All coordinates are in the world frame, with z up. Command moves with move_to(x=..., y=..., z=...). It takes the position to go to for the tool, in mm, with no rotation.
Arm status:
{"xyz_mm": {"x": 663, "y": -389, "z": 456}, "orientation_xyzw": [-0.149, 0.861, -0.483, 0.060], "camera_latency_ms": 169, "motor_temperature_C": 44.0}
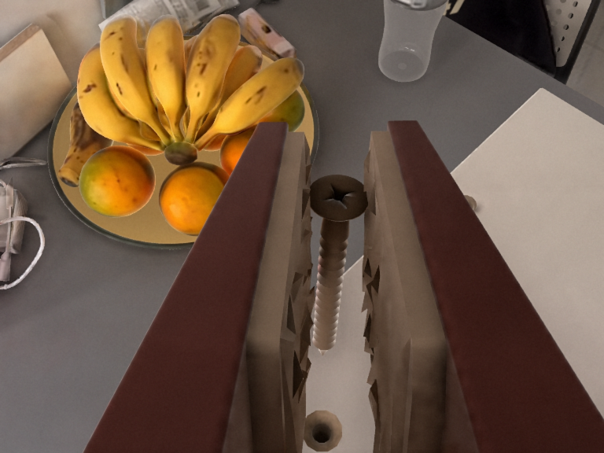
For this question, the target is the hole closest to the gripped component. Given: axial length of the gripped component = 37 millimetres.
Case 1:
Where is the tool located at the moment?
{"x": 663, "y": -389, "z": 456}

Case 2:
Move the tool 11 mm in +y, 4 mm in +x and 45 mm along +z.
move_to(x=667, y=-378, z=501)
